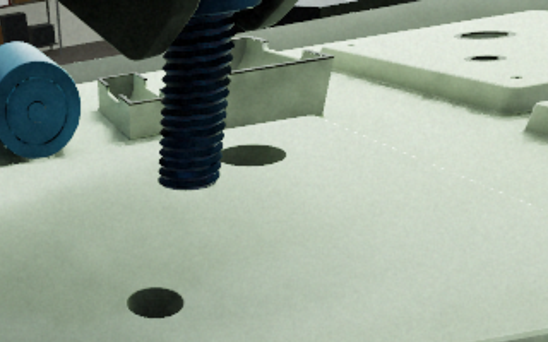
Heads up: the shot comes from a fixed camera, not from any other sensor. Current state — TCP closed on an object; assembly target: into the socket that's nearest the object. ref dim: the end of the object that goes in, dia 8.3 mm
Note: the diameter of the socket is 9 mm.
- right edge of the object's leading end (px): (220, 180)
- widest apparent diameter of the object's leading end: 62 px
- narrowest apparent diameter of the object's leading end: 21 px
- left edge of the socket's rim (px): (127, 301)
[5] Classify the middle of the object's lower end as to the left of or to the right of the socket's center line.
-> right
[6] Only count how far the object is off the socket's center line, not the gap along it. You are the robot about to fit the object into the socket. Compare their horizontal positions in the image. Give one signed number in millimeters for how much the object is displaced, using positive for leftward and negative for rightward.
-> -4.2 mm
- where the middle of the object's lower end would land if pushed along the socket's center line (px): (181, 301)
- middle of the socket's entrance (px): (154, 301)
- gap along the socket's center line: 20.1 mm
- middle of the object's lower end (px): (188, 180)
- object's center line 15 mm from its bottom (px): (197, 60)
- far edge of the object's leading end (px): (187, 170)
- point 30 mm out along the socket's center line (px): (158, 108)
